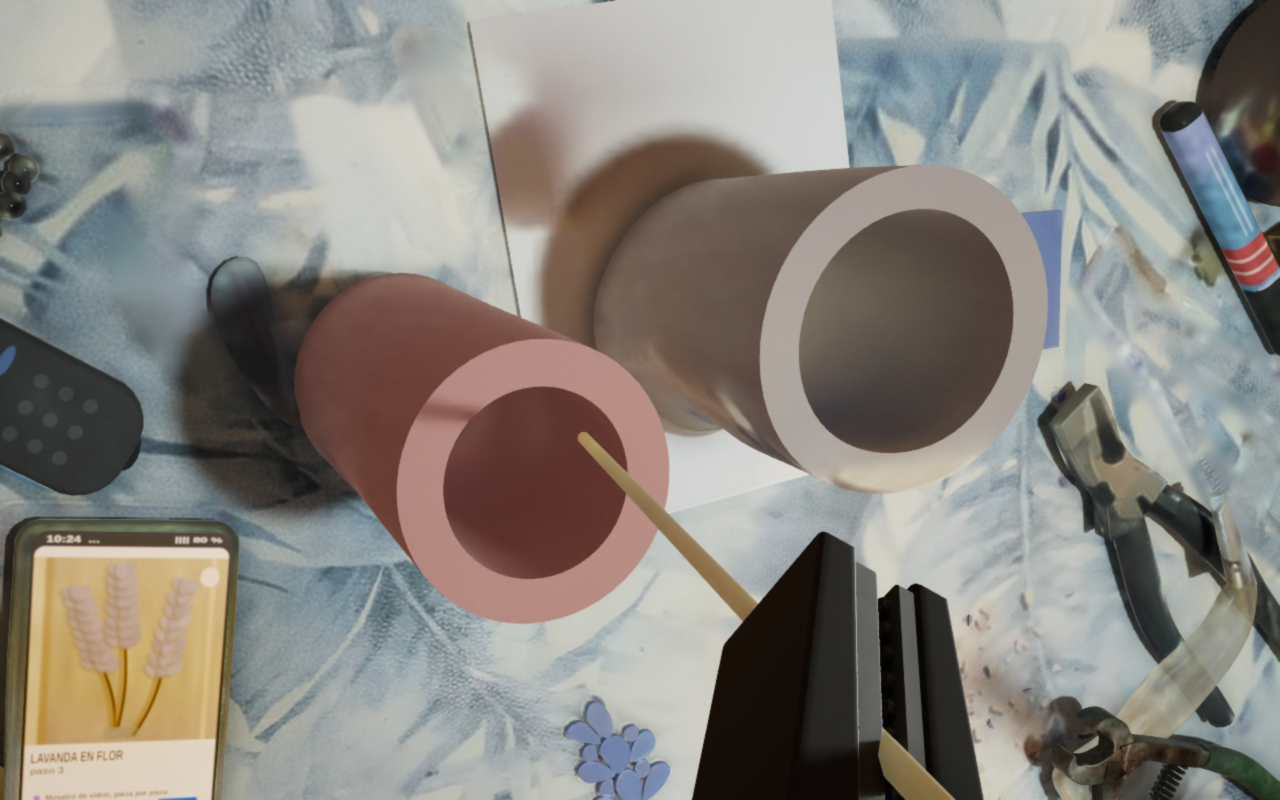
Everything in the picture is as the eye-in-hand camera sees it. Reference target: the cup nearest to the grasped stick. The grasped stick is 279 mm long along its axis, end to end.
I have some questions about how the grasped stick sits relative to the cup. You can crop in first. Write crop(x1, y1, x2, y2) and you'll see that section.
crop(290, 120, 870, 700)
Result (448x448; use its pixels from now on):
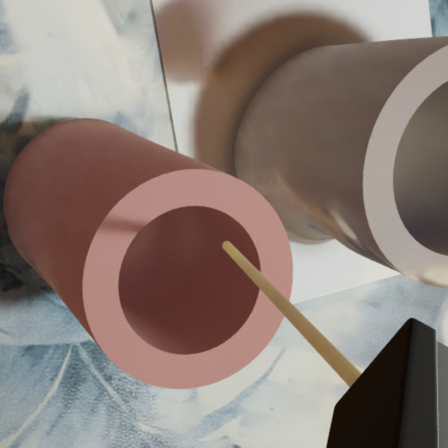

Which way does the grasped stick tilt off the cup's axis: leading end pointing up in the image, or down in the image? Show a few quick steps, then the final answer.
Leading end at x=226, y=245
50 mm back along its center line: x=246, y=266
If it were straight, that would be at x=280, y=282
The difference has a component of 18.2 px up in the image
At about 3.28 px/mm, that's 18.2 / 3.28 = 5.5 mm
Its rear end leans asin(5.5 / 50) = 6° that way, so its leading end points down in the image
Answer: Down

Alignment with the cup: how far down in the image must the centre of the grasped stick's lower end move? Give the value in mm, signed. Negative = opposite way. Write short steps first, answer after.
Leading end at x=226, y=245, cup at x=191, y=280
Gap along the axis ≈ 21.9 mm
Pushed straight in, it lands at x=207, y=232
Its miss has a component of 47.3 px up in the image
Scale that way ≈ 2.74 px/mm
Offset = 47.3 / 2.74 = 17.3 mm
Answer: 17.3
